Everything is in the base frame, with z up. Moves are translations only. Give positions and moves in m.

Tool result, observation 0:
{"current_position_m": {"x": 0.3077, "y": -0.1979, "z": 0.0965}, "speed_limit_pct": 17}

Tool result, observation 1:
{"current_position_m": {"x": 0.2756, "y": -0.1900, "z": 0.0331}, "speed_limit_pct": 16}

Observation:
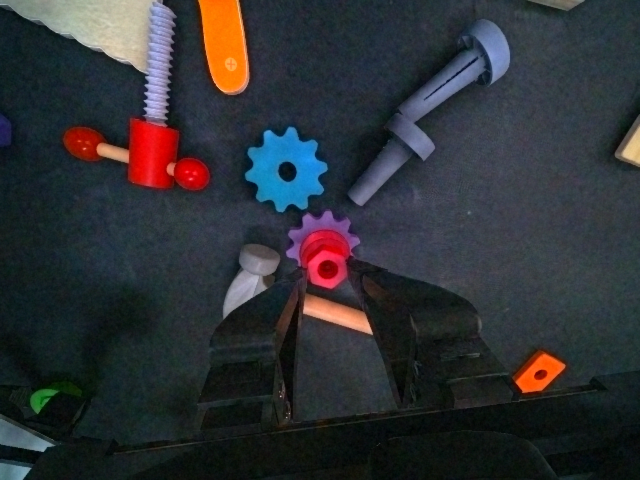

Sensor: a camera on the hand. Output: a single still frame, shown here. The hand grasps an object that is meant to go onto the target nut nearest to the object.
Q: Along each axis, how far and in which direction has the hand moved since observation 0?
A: {"x": -0.0321, "y": 0.0079, "z": -0.0634}
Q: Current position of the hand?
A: {"x": 0.2756, "y": -0.1900, "z": 0.0331}
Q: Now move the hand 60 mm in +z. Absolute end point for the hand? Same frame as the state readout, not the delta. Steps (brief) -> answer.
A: Now at {"x": 0.2756, "y": -0.1900, "z": 0.0331}
Move by {"x": 0.0000, "y": 0.0000, "z": 0.0600}
x: 0.2756 + 0.0000 = 0.2756
y: -0.1900 + 0.0000 = -0.1900
z: 0.0331 + 0.0600 = 0.0931
Answer: {"x": 0.2756, "y": -0.1900, "z": 0.0931}
